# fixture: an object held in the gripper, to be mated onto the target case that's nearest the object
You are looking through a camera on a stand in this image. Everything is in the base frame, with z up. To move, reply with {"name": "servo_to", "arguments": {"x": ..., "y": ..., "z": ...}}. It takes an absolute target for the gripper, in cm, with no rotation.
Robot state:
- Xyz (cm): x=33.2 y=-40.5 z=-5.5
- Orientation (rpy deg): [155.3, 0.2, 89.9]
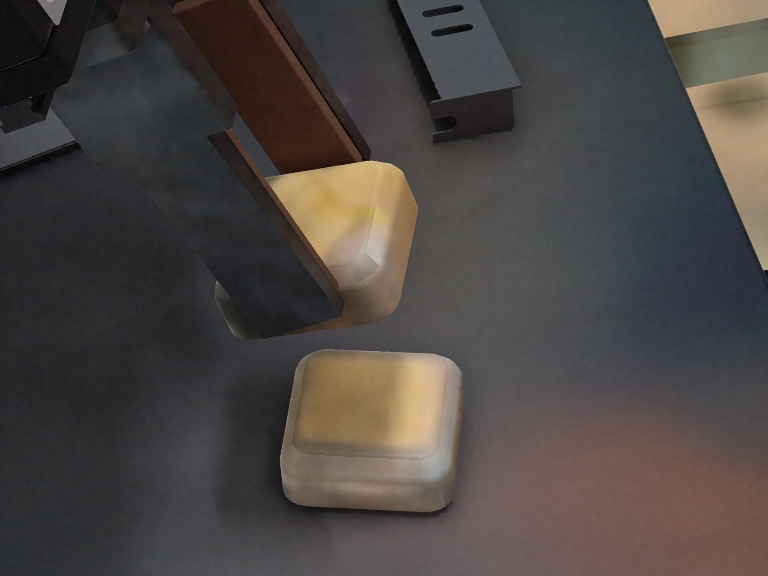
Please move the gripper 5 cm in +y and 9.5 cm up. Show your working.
Now at x=33.2 y=-40.5 z=-5.5
Move by x=0.0 y=5.0 z=9.5
x: 33.2 + 0.0 = 33.2
y: -40.5 + 5.0 = -35.5
z: -5.5 + 9.5 = 4.0
Final answer: {"name": "servo_to", "arguments": {"x": 33.2, "y": -35.5, "z": 4.0}}

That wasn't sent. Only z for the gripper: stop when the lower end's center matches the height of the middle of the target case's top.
{"name": "servo_to", "arguments": {"x": 33.2, "y": -40.5, "z": -9.0}}
